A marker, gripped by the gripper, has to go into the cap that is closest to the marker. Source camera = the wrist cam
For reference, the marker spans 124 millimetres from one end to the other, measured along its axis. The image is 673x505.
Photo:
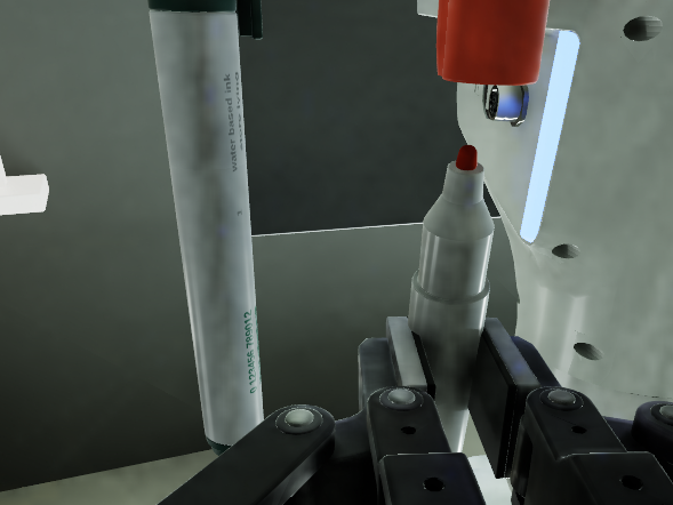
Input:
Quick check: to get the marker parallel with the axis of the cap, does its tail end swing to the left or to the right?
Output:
right
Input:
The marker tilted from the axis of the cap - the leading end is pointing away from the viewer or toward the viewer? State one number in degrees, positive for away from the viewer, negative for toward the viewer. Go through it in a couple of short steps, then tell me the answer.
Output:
Leading end at [468, 145]
50 mm back along its center line: [441, 352]
If it were straight, that would be at [448, 375]
The difference has a component of 18.9 px away from the viewer
At about 2.07 px/mm, that's 18.9 / 2.07 = 9.1 mm
Its tail end leans asin(9.1 / 50) = 10° that way, so its leading end points toward the viewer
Answer: -10
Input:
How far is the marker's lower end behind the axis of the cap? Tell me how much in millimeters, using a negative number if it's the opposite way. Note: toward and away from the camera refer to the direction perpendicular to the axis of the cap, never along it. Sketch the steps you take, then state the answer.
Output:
Leading end at [468, 145], cap at [488, 79]
Gap along the axis ≈ 11.6 mm
Pushed straight in, it lands at [474, 78]
Its miss has a component of 0.8 px away from the viewer
Scale that way ≈ 0.57 px/mm
Offset = 0.8 / 0.57 = 1.4 mm
Answer: 1.4
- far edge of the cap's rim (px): [488, 75]
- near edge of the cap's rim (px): [488, 83]
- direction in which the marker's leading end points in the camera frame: [0.02, -0.75, -0.66]
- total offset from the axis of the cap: 2.9 mm
